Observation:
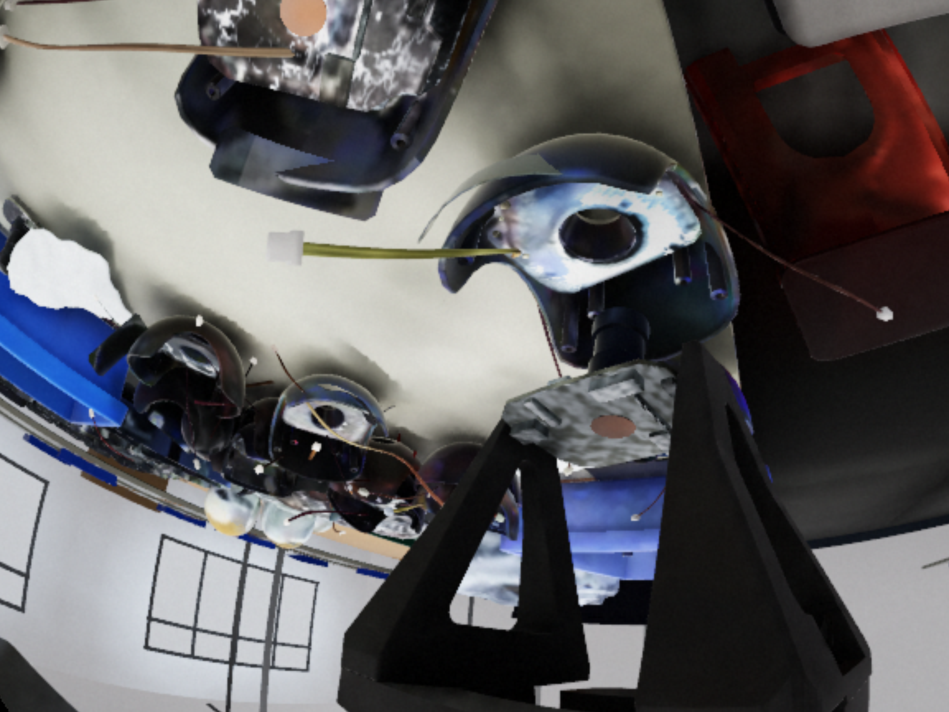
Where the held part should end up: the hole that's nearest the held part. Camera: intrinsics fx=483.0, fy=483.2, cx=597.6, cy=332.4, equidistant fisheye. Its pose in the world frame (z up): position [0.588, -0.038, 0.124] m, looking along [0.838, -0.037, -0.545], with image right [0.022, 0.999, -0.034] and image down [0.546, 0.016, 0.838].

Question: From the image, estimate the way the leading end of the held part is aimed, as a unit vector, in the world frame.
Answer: [0.14, 0.05, -0.99]
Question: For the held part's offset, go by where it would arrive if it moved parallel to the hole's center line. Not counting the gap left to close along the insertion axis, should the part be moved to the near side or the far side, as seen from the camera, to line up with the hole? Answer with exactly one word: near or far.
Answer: near
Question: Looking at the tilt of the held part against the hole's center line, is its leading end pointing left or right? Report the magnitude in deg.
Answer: Right, 3°
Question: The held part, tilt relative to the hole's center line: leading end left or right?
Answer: Right
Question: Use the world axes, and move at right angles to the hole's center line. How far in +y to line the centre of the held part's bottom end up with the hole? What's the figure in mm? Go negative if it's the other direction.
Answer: -7.7
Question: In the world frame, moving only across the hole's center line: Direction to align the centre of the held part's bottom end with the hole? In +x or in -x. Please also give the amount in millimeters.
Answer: -x, 7.9 mm
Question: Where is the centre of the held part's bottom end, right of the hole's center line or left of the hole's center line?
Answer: Right
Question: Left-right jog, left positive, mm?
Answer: 7.9 mm
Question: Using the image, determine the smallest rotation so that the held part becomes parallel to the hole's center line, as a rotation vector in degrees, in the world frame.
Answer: [-3, 8, 0]
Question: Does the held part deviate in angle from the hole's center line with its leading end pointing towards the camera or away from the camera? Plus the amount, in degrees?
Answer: Away, 8°
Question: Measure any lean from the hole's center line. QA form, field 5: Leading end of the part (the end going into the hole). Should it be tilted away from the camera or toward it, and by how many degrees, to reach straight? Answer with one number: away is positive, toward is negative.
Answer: -8°
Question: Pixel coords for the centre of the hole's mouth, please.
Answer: (597, 237)
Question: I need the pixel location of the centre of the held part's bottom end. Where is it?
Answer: (621, 325)
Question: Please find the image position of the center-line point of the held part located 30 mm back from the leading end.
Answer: (614, 415)
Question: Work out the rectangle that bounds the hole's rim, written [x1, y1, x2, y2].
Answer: [558, 208, 636, 262]
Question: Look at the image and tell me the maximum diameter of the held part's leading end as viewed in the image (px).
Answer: 56 px
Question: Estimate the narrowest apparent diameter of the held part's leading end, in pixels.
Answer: 37 px
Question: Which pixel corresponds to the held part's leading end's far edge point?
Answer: (620, 343)
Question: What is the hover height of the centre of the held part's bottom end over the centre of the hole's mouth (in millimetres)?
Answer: 27.2 mm
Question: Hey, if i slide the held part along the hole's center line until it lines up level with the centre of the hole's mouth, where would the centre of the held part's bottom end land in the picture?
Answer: (621, 254)
